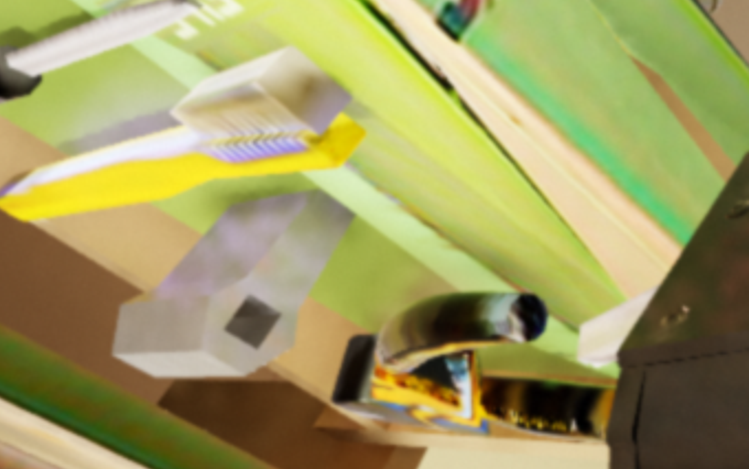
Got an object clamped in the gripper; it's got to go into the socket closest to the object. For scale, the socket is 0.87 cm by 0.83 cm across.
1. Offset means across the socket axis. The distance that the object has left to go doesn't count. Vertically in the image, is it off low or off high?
Low
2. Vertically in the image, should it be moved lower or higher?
Higher
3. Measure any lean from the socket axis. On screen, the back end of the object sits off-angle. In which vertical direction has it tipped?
Up
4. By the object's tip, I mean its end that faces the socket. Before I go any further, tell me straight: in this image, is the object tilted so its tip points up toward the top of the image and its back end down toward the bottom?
No
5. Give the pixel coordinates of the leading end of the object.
(586, 347)
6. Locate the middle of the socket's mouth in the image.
(253, 321)
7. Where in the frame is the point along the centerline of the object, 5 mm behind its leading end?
(611, 335)
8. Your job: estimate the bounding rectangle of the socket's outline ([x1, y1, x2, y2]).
[223, 293, 282, 349]
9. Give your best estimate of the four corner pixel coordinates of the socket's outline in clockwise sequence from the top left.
(249, 293), (282, 314), (257, 349), (223, 329)
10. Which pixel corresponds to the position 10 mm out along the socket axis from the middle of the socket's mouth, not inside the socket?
(278, 319)
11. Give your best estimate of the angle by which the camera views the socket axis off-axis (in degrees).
26°
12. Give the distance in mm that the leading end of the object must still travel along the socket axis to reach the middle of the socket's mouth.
100 mm
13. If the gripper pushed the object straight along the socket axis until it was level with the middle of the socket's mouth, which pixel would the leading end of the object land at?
(255, 357)
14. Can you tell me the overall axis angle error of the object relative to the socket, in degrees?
20°
